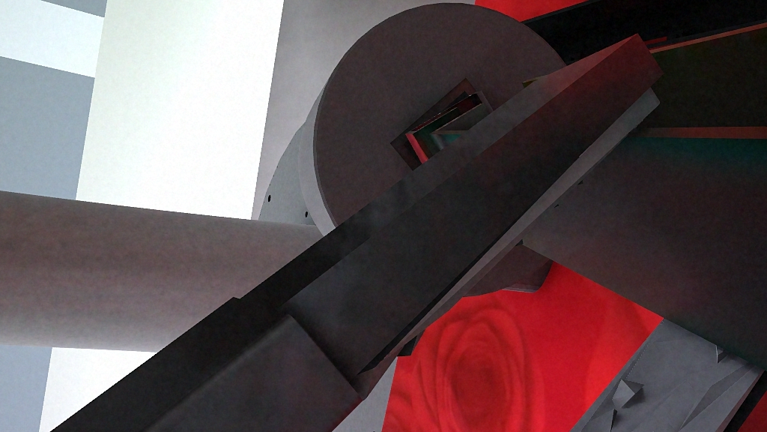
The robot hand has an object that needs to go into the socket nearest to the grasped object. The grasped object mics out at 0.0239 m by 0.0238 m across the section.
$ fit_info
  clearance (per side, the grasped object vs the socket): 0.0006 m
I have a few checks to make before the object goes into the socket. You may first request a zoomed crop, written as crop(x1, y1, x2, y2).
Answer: crop(370, 20, 590, 240)
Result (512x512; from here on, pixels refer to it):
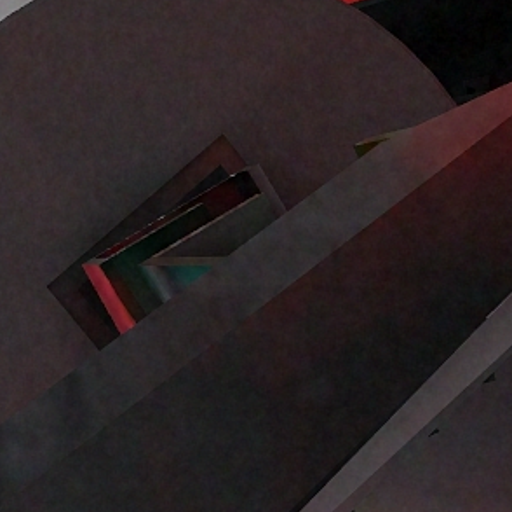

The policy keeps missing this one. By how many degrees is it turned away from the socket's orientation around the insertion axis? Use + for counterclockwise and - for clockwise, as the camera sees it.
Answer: -9.5°

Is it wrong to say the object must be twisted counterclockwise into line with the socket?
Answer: No

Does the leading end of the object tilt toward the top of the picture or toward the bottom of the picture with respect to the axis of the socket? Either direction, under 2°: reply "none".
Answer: up

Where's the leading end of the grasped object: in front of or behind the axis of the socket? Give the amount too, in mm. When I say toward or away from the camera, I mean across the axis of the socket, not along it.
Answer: in front, 2 mm

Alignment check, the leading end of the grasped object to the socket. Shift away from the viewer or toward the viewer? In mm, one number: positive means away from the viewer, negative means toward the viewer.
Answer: +2

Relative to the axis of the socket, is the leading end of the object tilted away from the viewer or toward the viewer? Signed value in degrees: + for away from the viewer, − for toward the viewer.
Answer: +7.1
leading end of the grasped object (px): (210, 299)
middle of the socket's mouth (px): (211, 302)
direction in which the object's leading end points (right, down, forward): [-0.12, -0.13, 0.98]
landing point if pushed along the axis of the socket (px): (198, 302)
